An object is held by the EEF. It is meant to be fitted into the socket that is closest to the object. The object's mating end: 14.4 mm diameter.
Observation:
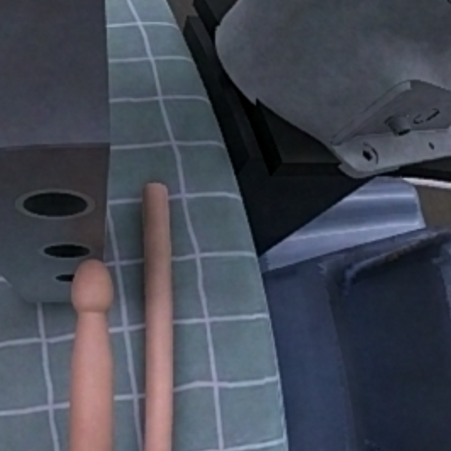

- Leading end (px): (92, 259)
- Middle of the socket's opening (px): (67, 251)
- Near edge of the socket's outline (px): (66, 244)
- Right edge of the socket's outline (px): (90, 251)
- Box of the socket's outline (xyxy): [43, 244, 90, 257]
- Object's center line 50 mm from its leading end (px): (91, 407)
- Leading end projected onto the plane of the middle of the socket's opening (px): (92, 253)
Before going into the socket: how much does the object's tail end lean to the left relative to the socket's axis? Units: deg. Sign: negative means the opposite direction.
0
